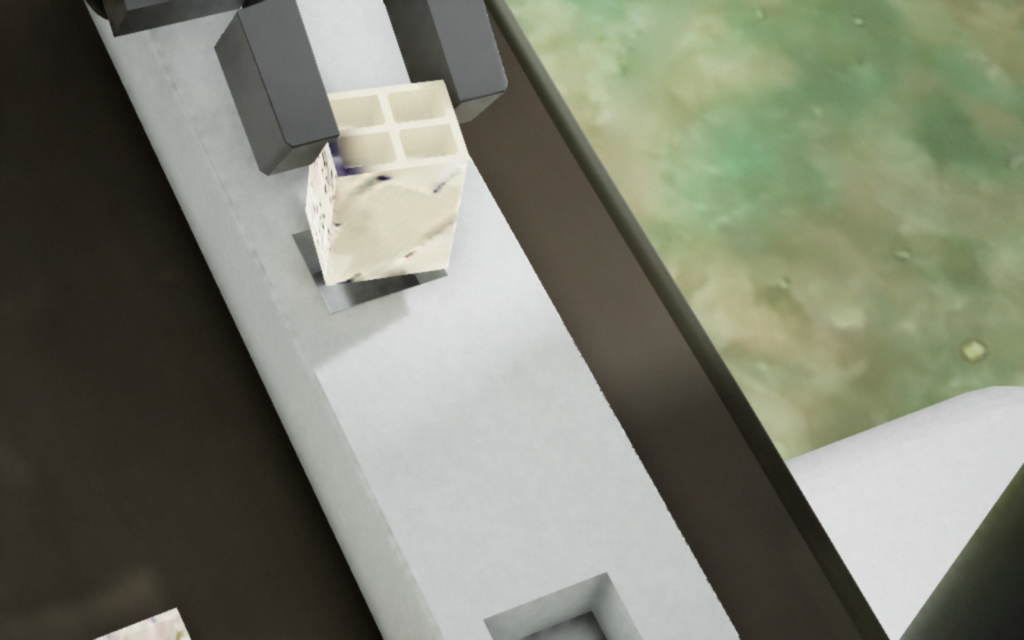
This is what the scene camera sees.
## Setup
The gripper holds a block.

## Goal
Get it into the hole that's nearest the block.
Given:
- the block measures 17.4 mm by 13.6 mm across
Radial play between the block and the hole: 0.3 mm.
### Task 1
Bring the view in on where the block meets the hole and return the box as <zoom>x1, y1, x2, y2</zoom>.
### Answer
<zoom>190, 30, 530, 370</zoom>
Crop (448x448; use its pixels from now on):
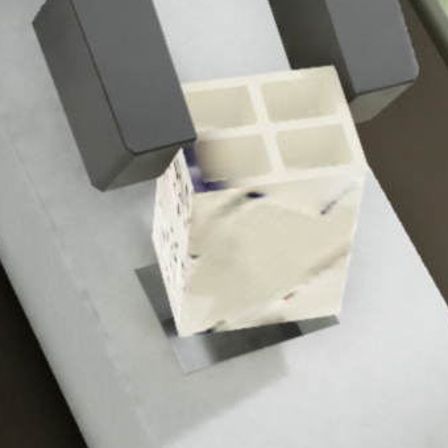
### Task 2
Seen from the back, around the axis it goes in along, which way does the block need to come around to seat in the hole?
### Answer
Counterclockwise
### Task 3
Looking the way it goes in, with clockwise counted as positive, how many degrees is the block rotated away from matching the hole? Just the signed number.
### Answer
+10.2
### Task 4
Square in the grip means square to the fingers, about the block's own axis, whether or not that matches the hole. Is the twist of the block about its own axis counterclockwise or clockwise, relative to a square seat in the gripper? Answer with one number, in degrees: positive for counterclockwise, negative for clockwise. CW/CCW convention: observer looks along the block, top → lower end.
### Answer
-9.2
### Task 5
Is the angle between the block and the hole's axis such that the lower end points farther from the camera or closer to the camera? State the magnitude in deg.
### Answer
1.1° closer
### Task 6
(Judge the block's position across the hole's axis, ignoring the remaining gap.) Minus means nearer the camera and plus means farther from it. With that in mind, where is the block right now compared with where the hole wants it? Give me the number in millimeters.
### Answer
-1.4 mm
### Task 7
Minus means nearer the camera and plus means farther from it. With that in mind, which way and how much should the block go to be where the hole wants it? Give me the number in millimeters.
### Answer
+1.4 mm
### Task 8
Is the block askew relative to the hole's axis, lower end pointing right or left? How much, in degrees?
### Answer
0.2° left
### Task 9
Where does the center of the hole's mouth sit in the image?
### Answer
[236, 296]
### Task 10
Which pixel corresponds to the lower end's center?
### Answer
[246, 273]
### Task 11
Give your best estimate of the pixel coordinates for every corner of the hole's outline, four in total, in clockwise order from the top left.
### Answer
[133, 269], [286, 223], [339, 323], [185, 373]
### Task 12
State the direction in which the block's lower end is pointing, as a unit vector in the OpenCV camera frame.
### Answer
[-0.14, 0.56, 0.82]
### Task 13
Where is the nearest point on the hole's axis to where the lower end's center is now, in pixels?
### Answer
[241, 261]
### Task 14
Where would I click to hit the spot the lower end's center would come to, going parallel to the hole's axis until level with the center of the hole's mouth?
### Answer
[241, 308]
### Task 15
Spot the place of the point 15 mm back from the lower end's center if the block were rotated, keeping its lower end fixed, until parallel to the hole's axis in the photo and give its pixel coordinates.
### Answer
[257, 187]
